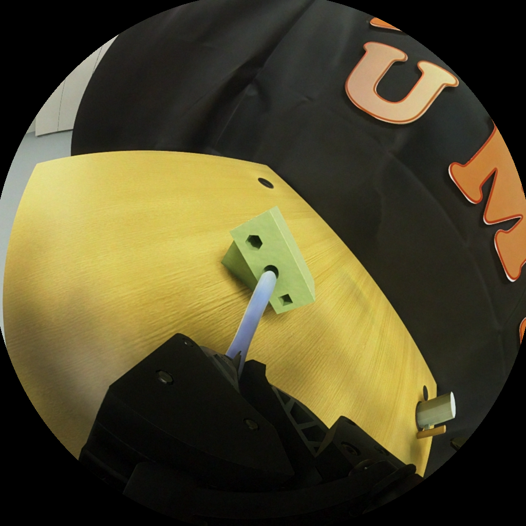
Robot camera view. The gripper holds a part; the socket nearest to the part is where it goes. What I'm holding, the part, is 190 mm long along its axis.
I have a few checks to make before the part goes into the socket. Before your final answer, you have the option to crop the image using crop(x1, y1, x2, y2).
crop(210, 230, 310, 330)
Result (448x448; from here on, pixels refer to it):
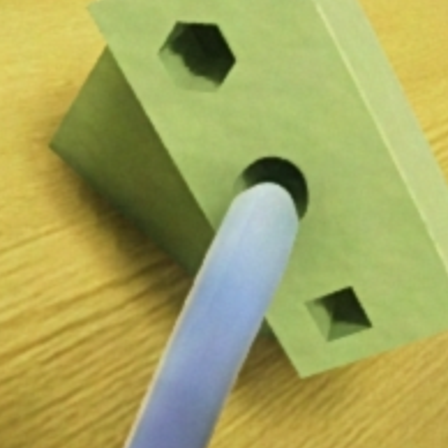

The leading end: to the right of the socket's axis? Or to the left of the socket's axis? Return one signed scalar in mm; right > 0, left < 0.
1

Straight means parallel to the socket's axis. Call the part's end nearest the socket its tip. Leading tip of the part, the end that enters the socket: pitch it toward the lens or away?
Away

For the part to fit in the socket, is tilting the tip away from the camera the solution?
Yes

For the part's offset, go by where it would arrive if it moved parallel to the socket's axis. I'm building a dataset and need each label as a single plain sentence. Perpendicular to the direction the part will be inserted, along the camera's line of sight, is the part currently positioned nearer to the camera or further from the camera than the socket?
It is positioned nearer to the camera.

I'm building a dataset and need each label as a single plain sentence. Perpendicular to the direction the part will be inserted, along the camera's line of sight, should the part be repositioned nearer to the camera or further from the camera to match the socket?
It should be repositioned further from the camera.
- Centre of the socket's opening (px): [271, 193]
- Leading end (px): [268, 206]
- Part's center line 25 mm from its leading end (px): [238, 279]
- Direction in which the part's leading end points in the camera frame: [0.25, -0.48, 0.84]
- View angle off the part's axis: 35.4°
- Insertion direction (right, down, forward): [0.21, -0.37, 0.90]
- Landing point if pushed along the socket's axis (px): [277, 185]
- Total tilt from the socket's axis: 7.5°
